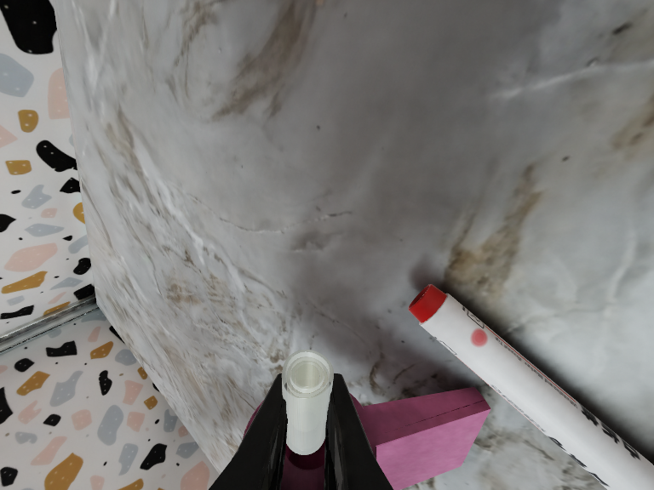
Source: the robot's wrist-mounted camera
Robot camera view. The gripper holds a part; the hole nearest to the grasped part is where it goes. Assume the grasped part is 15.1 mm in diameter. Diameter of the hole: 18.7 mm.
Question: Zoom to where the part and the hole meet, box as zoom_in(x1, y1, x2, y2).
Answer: zoom_in(190, 300, 380, 490)
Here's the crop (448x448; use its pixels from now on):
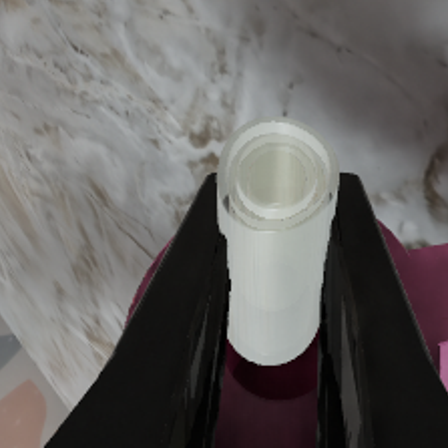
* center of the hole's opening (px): (282, 326)
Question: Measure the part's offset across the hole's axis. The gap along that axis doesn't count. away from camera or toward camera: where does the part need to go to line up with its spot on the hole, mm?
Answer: toward camera, 2 mm
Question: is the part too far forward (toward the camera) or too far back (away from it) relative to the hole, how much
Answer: too far back, 2 mm
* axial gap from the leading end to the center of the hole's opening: 2 mm
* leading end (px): (272, 306)
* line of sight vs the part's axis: 22°
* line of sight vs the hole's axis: 27°
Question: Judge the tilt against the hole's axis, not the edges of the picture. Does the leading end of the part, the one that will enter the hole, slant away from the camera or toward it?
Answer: away
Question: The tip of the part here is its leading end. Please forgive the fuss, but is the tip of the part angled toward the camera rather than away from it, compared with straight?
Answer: No
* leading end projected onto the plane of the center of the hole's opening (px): (272, 314)
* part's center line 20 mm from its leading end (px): (274, 238)
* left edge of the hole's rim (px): (219, 329)
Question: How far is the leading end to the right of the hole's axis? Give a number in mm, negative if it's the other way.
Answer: -2
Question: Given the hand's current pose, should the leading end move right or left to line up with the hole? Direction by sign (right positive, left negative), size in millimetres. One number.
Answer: 2
